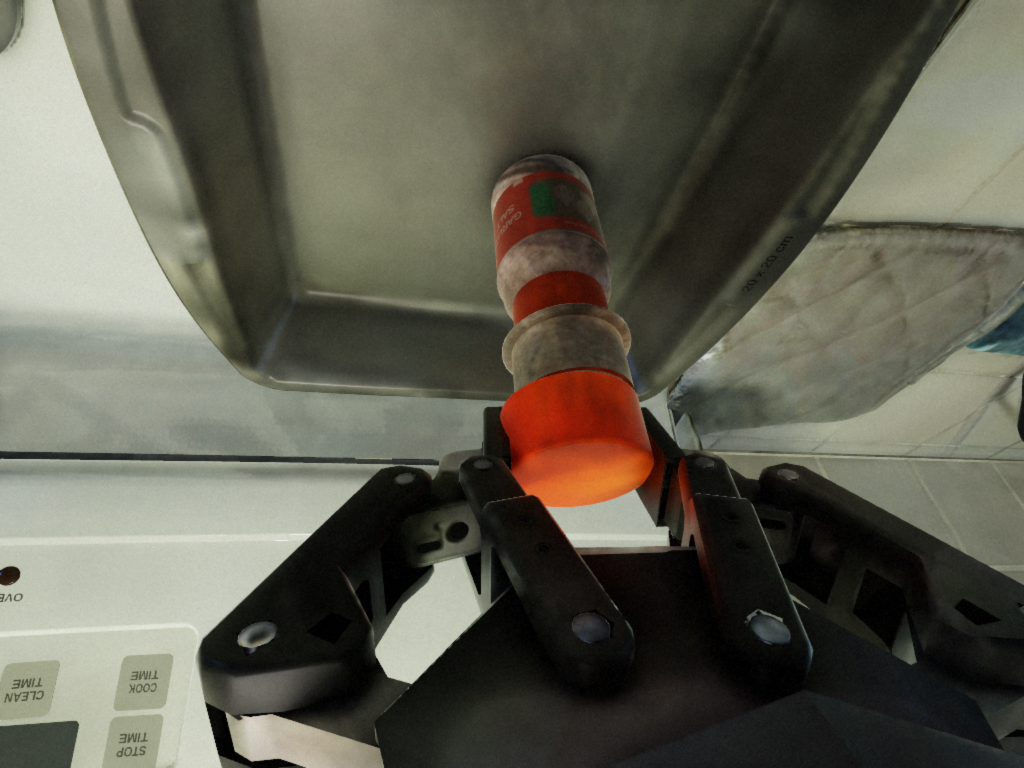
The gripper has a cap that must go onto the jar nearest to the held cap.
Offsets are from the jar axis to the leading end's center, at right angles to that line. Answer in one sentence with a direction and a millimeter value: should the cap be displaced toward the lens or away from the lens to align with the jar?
It should be displaced 2 mm away from the lens.
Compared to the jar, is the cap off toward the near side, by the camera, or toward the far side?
Toward the near side, 2 mm.
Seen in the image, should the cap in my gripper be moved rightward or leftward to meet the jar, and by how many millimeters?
Rightward, 3 mm
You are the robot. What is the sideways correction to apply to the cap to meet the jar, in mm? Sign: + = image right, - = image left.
+3 mm
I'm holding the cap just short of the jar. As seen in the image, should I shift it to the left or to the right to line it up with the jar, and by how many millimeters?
To the right, 3 mm
